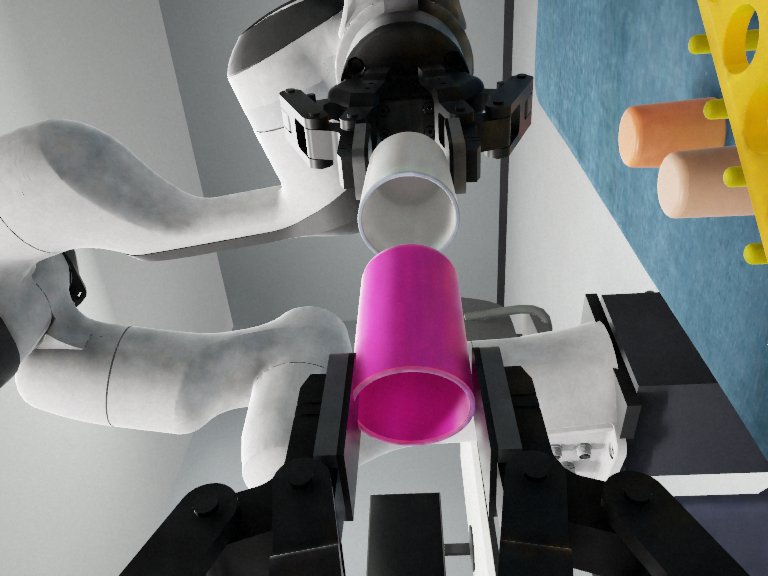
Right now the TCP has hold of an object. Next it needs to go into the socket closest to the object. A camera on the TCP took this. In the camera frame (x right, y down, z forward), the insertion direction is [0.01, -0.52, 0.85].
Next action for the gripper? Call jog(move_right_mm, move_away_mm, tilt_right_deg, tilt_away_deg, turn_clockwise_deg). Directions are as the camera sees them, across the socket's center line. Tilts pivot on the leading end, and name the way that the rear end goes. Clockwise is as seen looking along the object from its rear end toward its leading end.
jog(0.5, -3.7, 0, -11, 0)
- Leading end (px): (409, 274)
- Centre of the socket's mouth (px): (408, 220)
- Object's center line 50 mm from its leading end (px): (414, 404)
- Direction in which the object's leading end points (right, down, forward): [0.00, -0.68, 0.73]
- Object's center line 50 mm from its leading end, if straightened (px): (413, 376)
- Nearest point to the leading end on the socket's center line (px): (410, 264)
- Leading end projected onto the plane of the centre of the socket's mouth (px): (407, 229)
